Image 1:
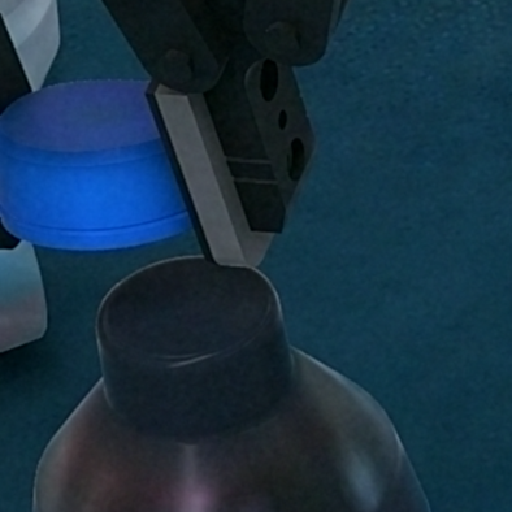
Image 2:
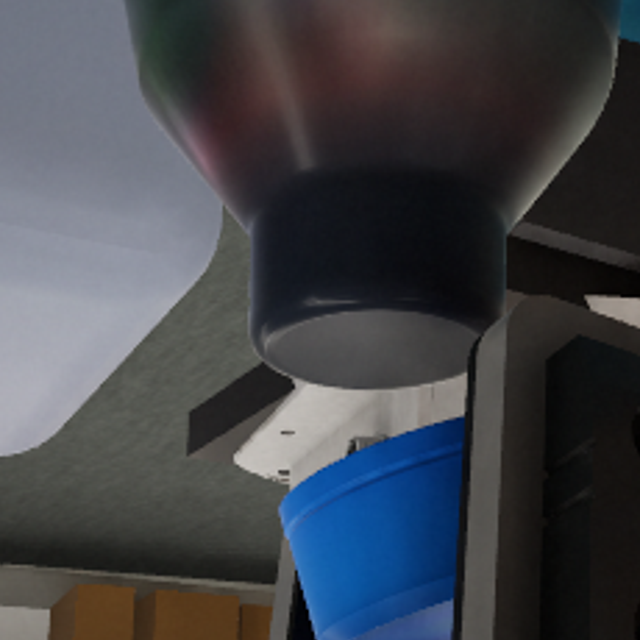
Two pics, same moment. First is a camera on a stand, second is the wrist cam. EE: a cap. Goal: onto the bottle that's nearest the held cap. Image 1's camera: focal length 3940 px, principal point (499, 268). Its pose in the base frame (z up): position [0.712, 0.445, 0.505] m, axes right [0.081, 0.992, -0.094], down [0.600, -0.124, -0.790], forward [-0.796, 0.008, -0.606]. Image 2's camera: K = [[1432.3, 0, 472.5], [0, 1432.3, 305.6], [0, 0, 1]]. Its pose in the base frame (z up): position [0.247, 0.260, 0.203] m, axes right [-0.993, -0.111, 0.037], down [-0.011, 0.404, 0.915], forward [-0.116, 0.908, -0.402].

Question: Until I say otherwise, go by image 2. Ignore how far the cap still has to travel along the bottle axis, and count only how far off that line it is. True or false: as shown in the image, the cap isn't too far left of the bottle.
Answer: True
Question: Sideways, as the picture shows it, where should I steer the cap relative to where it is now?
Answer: Further left
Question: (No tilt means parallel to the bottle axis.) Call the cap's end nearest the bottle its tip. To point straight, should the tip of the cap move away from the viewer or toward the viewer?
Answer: away
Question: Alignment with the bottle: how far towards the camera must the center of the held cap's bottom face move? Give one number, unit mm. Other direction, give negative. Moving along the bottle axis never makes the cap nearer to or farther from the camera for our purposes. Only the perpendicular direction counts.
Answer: -7.6
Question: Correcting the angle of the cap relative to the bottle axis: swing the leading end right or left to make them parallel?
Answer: Right
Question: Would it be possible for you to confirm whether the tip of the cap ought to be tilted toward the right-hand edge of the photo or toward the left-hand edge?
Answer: It ought to be tilted toward the right-hand edge.
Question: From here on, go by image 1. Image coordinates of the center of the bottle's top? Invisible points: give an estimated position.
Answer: (185, 305)
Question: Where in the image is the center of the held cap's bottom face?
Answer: (115, 204)
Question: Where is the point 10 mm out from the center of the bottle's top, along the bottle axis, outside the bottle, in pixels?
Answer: (175, 252)
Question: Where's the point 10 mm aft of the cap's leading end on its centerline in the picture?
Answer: (107, 142)
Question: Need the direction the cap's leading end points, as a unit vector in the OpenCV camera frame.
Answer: [0.08, 0.91, 0.40]
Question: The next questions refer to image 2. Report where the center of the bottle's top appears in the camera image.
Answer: (378, 351)
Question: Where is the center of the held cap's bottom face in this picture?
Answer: (451, 465)
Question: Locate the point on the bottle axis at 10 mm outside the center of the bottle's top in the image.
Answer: (379, 440)
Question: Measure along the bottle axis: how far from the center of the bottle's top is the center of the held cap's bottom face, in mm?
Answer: 15.3 mm
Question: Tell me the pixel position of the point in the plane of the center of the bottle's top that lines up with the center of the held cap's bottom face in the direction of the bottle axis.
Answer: (446, 322)
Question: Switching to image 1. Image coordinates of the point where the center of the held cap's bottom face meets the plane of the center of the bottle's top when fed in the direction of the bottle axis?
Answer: (130, 285)
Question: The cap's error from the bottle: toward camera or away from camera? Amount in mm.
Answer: Away from camera, 7.4 mm.
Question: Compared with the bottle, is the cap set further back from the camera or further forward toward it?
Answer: Further back
